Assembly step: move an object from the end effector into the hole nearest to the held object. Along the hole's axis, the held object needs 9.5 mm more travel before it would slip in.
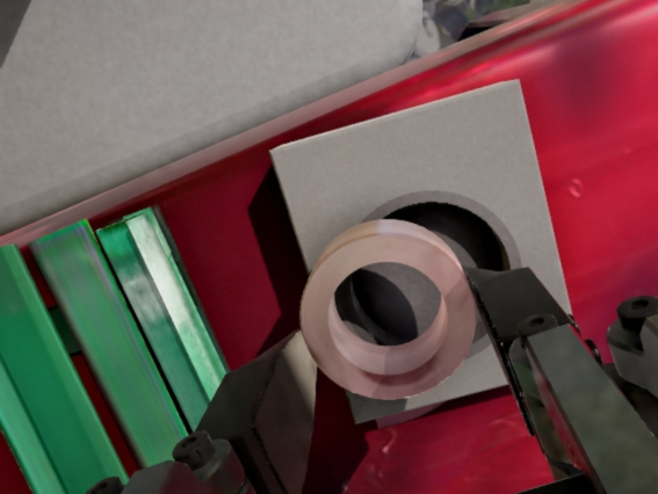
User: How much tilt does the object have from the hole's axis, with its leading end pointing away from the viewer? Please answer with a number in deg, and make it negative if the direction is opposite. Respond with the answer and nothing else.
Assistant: 1

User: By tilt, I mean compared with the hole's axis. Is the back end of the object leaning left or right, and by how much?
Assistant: Left, 2°

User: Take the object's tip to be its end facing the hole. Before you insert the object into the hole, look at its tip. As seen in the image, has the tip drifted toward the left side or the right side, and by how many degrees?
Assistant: The right side, 2 degrees

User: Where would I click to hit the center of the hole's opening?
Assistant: (430, 281)

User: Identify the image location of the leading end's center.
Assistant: (387, 296)

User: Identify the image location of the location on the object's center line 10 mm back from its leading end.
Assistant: (387, 309)

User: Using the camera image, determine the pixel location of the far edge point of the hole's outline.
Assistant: (445, 354)

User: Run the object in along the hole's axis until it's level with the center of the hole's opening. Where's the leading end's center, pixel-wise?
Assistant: (386, 284)

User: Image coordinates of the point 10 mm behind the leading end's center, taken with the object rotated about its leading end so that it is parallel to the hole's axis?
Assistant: (389, 309)

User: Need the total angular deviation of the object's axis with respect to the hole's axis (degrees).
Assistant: 2

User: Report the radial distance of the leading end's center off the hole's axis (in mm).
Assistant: 12.4
